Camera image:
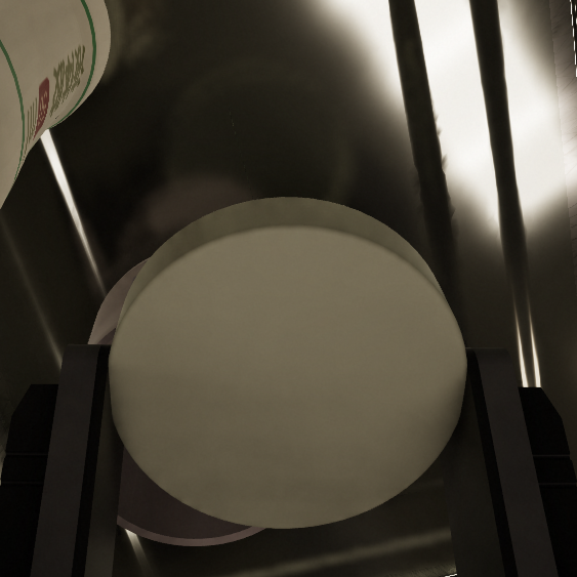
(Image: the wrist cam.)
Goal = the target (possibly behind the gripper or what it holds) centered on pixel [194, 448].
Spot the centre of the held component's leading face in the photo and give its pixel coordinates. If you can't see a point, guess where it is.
(283, 353)

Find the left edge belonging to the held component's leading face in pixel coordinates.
(117, 355)

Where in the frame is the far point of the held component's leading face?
(282, 482)

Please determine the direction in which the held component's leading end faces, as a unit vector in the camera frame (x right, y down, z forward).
[-0.01, -0.45, 0.89]

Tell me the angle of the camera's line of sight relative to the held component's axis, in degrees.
32

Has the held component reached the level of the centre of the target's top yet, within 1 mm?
No

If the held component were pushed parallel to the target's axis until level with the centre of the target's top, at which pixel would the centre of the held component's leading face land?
(280, 331)

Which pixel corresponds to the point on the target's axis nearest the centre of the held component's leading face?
(193, 474)

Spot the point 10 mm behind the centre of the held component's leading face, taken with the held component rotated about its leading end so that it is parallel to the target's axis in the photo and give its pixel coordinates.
(288, 386)

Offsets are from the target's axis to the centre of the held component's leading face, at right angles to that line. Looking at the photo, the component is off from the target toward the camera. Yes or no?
Yes

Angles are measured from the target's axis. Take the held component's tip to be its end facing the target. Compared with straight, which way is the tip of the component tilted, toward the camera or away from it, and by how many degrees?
Toward the camera, 2°

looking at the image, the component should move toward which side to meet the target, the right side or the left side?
the left side
